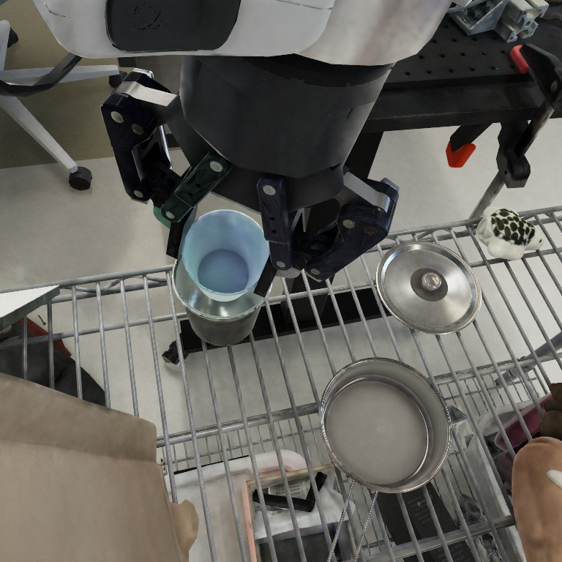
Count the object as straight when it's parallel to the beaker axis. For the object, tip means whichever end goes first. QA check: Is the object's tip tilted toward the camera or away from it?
The tip is tilted 18° away from the camera.
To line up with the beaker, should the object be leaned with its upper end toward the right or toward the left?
Its upper end should be leaned toward the left.
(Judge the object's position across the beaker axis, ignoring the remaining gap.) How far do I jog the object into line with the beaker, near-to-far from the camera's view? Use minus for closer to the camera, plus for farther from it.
+4.9 mm
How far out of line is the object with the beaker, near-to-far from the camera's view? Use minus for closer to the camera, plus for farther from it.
-4.9 mm
